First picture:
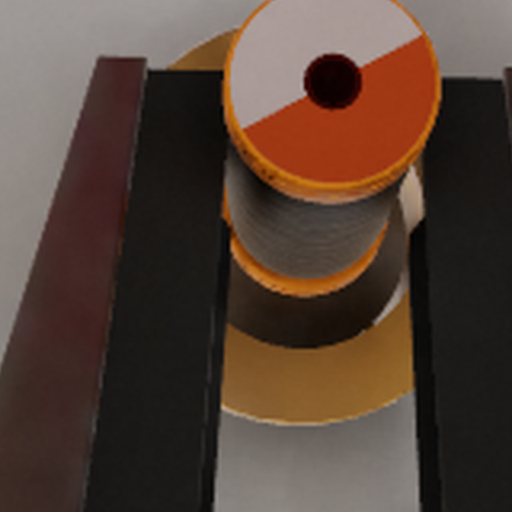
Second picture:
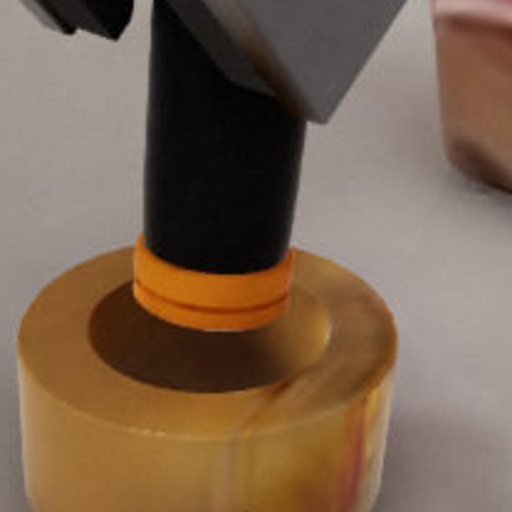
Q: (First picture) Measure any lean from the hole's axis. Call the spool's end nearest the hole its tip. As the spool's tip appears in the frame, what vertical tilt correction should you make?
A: Tip tilted up
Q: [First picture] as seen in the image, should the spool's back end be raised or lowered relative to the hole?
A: it should be lowered.
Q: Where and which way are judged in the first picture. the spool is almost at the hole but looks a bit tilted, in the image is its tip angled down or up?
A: its tip is angled down.
